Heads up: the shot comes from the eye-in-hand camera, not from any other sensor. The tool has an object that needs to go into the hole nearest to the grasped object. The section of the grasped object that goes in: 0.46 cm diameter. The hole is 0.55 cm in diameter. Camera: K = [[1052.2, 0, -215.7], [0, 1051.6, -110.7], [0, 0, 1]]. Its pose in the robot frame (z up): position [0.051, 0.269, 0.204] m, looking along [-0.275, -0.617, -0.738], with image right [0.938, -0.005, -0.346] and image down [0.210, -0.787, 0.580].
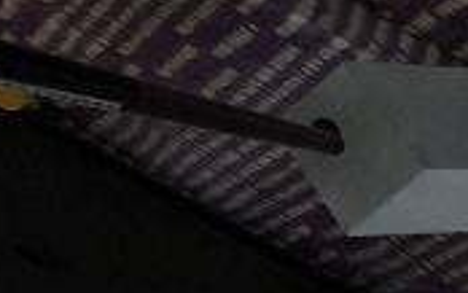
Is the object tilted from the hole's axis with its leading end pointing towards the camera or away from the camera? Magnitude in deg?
Away, 10.2 deg
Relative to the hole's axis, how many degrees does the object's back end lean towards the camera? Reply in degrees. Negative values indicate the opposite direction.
10.2
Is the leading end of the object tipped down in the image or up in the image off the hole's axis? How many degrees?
Down, 7.1 deg
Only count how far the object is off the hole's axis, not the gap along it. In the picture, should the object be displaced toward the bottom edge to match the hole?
No
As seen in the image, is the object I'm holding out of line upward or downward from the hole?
downward
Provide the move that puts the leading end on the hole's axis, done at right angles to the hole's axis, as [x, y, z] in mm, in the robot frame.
[-3.8, -3.1, -3.4]
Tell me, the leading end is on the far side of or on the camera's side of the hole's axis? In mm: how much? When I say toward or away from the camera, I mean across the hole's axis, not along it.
Camera's side, 5.8 mm
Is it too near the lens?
Yes
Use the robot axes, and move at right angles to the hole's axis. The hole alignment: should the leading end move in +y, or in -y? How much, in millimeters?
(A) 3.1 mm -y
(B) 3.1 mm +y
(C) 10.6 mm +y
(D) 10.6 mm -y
A
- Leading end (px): (338, 146)
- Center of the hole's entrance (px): (325, 136)
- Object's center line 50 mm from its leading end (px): (134, 96)
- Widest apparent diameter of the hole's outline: 35 px
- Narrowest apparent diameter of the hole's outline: 29 px
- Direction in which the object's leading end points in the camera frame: [0.81, 0.26, 0.52]
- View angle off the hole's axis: 39.0 deg
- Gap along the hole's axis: 4.4 mm
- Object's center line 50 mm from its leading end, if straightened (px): (85, 142)
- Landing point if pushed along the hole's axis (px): (357, 146)
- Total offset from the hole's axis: 6.0 mm
